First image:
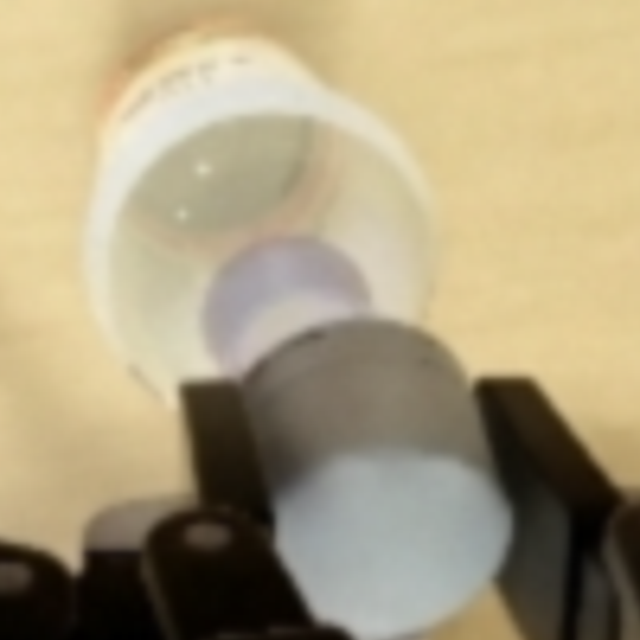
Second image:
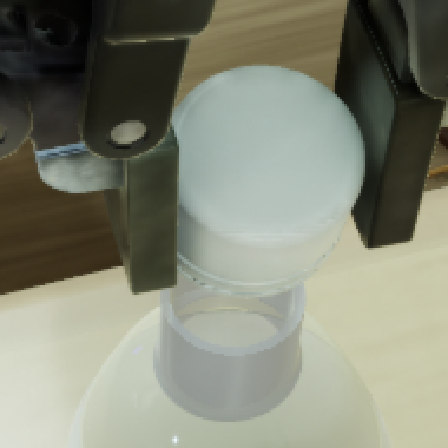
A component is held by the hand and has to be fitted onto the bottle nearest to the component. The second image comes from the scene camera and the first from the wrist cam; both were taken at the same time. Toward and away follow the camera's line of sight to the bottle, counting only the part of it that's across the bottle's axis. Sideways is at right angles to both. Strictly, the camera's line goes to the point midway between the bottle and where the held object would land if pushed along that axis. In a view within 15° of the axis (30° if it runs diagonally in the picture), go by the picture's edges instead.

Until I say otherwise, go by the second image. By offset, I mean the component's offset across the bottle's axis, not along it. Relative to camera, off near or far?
Far

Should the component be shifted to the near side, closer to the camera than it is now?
Yes

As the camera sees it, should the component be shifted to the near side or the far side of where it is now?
the near side

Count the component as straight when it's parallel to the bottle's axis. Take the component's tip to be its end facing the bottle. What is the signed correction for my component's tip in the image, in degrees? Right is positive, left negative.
5°

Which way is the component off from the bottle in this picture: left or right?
right

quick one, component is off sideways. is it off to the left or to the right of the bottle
to the right

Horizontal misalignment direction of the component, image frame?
right

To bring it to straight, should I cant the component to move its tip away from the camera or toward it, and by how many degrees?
Tip toward the camera, 15°

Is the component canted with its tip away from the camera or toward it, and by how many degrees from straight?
Tip away from the camera, 15°

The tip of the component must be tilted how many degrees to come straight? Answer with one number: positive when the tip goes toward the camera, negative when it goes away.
+15°
